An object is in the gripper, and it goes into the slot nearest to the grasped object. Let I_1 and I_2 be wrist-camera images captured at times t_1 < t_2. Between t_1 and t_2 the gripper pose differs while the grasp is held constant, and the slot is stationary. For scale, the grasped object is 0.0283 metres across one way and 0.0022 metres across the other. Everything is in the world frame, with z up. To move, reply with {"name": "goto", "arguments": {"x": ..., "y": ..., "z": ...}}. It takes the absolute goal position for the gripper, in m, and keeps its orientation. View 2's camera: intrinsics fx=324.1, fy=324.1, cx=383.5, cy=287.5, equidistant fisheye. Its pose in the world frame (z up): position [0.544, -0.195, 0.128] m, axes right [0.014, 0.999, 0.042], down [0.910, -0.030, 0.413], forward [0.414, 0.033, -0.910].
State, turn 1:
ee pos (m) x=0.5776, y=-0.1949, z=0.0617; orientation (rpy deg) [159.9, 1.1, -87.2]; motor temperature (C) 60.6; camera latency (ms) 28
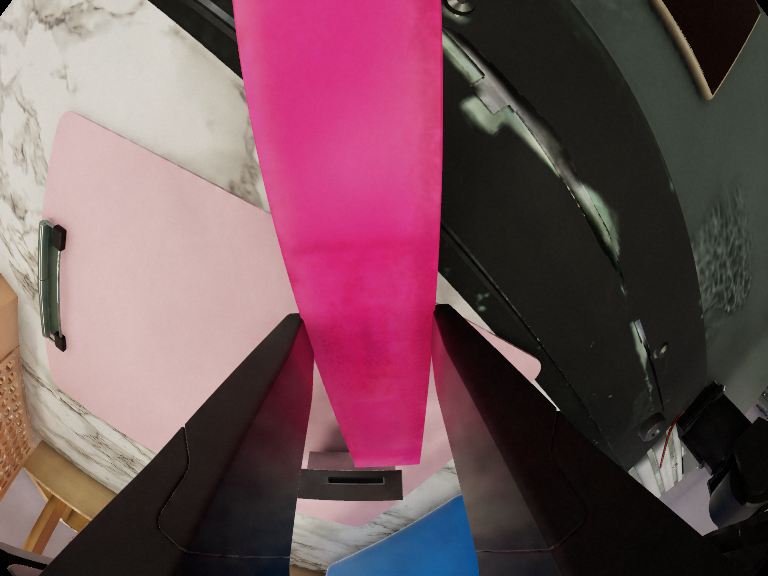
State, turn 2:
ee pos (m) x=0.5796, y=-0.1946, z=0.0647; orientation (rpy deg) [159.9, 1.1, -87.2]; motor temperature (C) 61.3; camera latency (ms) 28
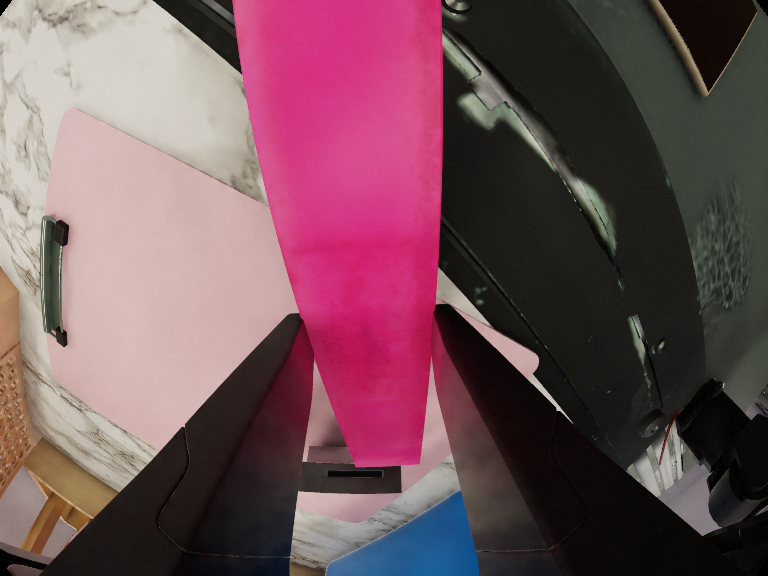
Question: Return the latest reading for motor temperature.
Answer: 61.3 C
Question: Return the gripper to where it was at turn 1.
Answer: {"name": "goto", "arguments": {"x": 0.5776, "y": -0.1949, "z": 0.0617}}
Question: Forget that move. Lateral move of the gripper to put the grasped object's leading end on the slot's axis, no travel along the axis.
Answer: {"name": "goto", "arguments": {"x": 0.5814, "y": -0.2110, "z": 0.0681}}
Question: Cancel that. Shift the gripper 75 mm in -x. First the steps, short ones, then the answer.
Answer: Now at x=0.5796, y=-0.1946, z=0.0647
Move by x=-0.0750, y=0.0000, z=0.0000
x: 0.5796 - 0.0750 = 0.5046
y: -0.1946 + 0.0000 = -0.1946
z: 0.0647 + 0.0000 = 0.0647
Answer: {"name": "goto", "arguments": {"x": 0.5046, "y": -0.1946, "z": 0.0647}}
